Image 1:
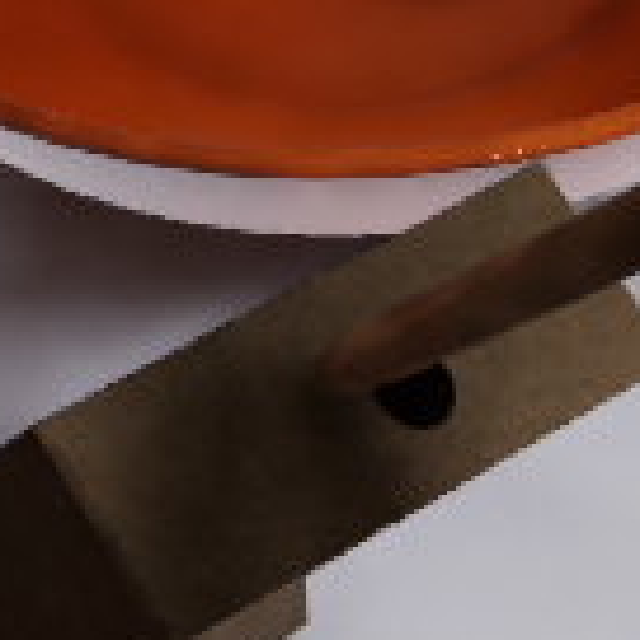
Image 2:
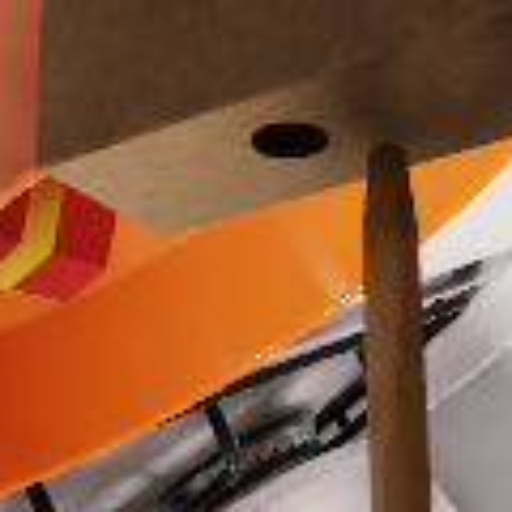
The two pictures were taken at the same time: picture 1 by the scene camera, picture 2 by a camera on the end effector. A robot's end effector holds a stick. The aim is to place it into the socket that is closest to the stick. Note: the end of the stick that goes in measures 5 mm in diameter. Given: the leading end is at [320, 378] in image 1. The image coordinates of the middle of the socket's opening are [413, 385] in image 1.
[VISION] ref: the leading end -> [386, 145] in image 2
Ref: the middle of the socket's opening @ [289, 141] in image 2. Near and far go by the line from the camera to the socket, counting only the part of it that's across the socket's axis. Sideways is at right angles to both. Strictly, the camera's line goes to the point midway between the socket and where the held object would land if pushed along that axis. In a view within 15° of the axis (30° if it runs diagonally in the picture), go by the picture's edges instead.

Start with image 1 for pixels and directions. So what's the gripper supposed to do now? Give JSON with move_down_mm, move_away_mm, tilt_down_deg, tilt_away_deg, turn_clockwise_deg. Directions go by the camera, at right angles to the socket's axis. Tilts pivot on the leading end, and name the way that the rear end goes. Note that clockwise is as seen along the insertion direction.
{"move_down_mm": 3.9, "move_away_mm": 7.7, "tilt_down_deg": -3, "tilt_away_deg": 3, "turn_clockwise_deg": 0}
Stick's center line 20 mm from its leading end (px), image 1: [474, 305]
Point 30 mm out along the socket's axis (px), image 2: [290, 469]
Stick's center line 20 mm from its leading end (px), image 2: [395, 357]
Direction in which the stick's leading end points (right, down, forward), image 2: [-0.01, -0.96, 0.27]
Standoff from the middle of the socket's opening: 1 mm
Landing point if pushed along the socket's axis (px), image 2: [386, 134]
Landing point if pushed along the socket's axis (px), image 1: [312, 382]

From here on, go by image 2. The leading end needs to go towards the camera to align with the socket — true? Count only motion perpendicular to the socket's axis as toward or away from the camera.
No
